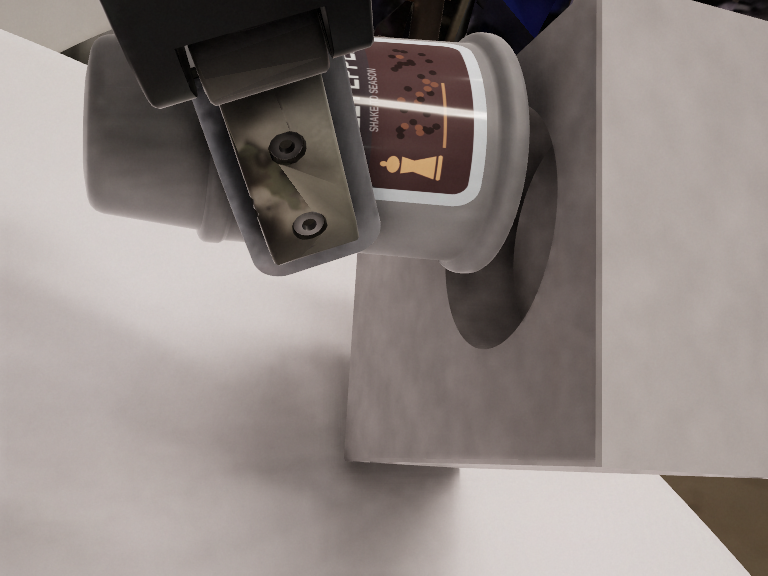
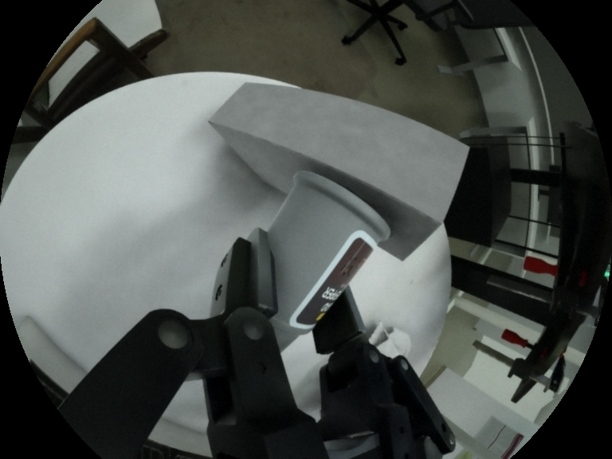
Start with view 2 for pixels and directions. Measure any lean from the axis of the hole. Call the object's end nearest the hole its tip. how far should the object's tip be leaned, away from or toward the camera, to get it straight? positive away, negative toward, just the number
+5.7°
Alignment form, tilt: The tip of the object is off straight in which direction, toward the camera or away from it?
The tip is off straight by 5.7° toward the camera.
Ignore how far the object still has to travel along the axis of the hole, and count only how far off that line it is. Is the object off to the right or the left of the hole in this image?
The left
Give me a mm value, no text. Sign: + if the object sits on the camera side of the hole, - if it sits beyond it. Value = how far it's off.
13.1
